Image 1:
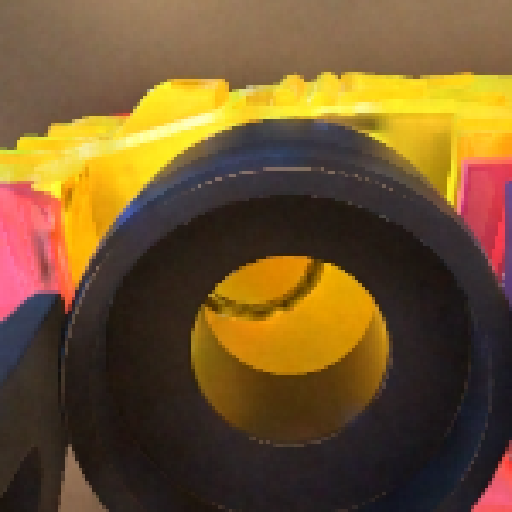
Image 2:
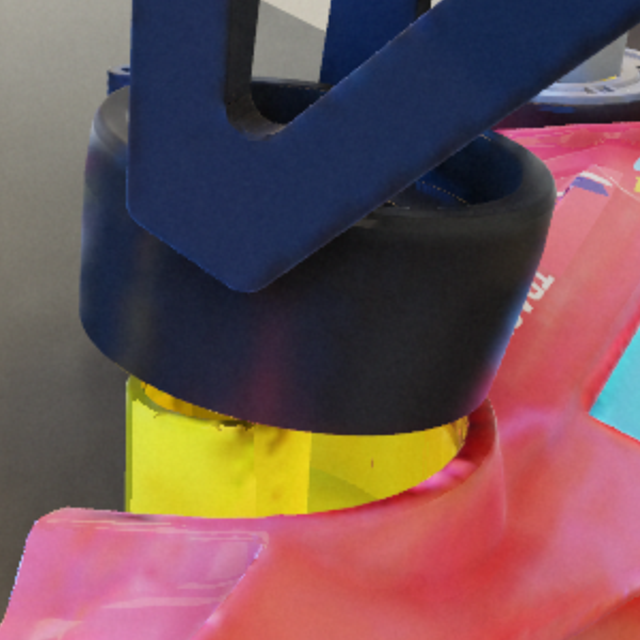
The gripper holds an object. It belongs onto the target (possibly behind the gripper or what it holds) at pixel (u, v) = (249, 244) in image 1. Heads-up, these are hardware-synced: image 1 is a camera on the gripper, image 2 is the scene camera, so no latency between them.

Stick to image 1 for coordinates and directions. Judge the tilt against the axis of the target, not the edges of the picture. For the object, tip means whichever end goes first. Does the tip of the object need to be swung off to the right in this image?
Yes.
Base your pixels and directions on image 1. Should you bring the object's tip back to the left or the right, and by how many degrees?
The right, 6°
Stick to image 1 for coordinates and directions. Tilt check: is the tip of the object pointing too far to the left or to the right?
left
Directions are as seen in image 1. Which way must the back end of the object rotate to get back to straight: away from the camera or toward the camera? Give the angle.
Toward the camera, 6°
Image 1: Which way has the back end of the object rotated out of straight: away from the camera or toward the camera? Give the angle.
Away from the camera, 6°
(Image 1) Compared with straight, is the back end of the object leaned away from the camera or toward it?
Away from the camera
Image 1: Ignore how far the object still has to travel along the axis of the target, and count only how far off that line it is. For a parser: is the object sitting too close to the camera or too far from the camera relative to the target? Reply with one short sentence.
It is too far from the camera.
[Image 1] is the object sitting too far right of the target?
yes
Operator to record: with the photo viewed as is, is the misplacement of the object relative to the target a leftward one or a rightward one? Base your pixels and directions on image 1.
Rightward
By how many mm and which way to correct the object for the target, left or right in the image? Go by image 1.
6.5 mm left
